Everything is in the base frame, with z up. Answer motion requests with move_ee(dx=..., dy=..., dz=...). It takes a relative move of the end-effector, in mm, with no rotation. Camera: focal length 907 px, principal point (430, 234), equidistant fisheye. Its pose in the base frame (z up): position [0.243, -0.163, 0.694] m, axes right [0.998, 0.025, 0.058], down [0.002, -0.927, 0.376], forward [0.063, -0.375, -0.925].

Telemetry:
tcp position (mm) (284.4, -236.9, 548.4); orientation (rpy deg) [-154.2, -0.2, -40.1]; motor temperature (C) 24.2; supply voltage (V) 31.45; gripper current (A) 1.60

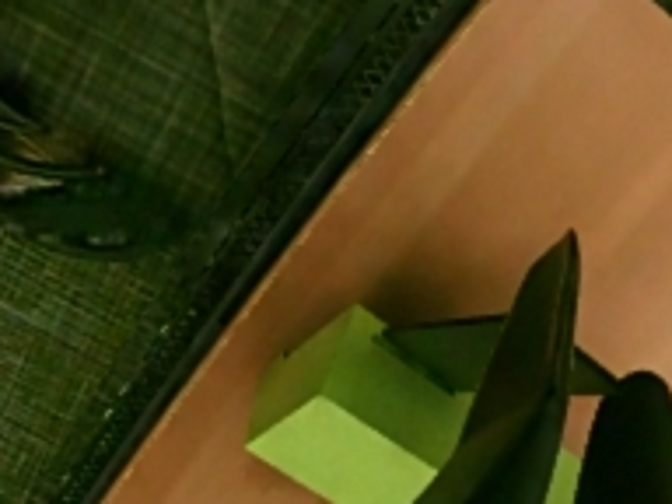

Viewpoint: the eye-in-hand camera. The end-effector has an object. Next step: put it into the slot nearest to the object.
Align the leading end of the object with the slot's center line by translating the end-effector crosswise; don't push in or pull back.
move_ee(dx=-0.1, dy=-0.2, dz=0.5)
